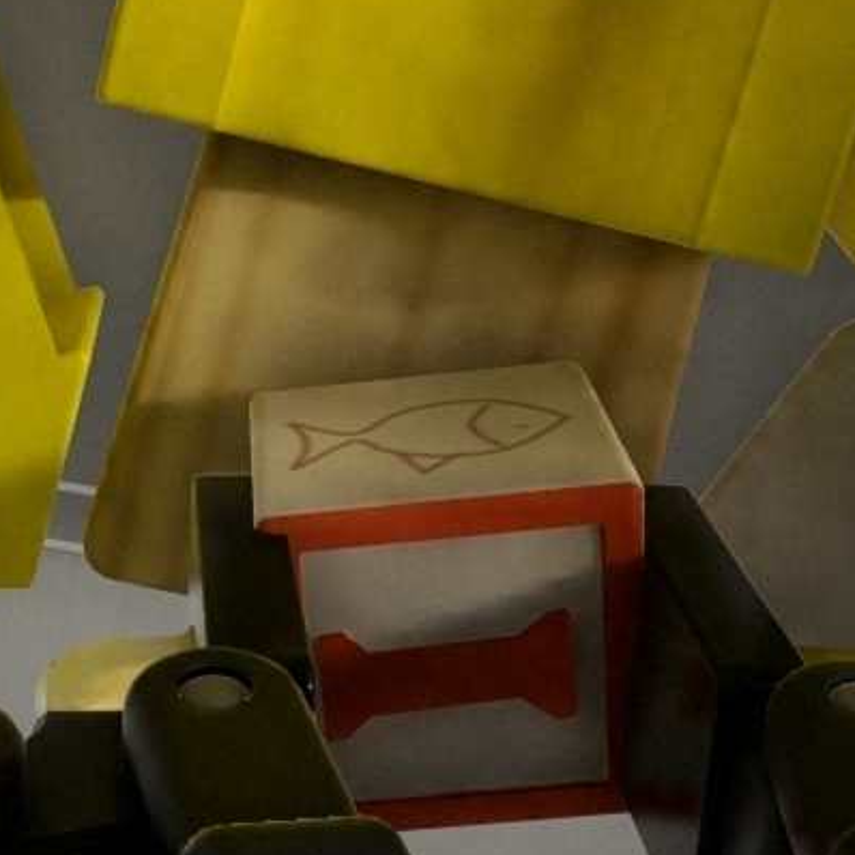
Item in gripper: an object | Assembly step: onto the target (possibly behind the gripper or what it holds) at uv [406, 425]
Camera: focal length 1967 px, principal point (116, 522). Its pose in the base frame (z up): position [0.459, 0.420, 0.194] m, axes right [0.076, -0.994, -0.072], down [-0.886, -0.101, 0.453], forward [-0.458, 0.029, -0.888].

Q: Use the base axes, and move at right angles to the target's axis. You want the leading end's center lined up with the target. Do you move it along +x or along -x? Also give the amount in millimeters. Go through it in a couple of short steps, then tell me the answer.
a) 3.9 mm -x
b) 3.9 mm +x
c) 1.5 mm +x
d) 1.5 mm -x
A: Move right ≈ -0.2 mm, along [0.27, -0.96, 0.00]
Move to the far side ≈ -4.1 mm, along [-0.96, -0.27, 0.00]
x: -0.2 × 0.27 + -4.1 × -0.96 = 3.9 mm
Answer: b
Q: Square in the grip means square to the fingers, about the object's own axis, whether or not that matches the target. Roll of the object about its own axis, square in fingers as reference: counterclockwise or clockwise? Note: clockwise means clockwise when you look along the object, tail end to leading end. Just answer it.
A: counterclockwise
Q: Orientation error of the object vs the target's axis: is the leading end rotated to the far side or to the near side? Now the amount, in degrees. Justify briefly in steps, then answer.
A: Leading end at (422, 523)
30 mm back along its center line: (455, 666)
If it were straight, that would be at (447, 691)
The difference has a component of 23.3 px to the near side
At about 10.55 px/mm, that's 23.3 / 10.55 = 2.2 mm
Its tail end leans asin(2.2 / 30) = 4° that way, so its leading end points to the far side
Answer: 4° to the far side
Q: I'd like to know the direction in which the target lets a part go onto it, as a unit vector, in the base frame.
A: [0.00, 0.00, -1.00]
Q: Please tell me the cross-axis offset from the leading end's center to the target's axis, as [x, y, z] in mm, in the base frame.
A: [3.8, 1.3, 0.0]
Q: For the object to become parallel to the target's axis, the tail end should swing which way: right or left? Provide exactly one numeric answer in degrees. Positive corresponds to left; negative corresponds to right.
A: 2
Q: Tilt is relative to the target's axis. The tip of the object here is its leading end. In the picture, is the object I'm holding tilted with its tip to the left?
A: Yes
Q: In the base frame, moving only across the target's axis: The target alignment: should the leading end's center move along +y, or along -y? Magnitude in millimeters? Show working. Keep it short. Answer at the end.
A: Move right ≈ -0.2 mm, along [0.27, -0.96, 0.00]
Move to the far side ≈ -4.1 mm, along [-0.96, -0.27, 0.00]
y: -0.2 × -0.96 + -4.1 × -0.27 = 1.3 mm
Answer: 1.3 mm +y
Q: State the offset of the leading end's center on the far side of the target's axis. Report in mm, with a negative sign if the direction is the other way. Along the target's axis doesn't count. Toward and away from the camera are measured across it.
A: 4.1
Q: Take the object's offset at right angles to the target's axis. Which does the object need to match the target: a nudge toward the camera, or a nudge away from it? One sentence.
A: It needs a nudge toward the camera.
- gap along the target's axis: 13.8 mm
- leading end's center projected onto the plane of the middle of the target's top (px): (413, 461)
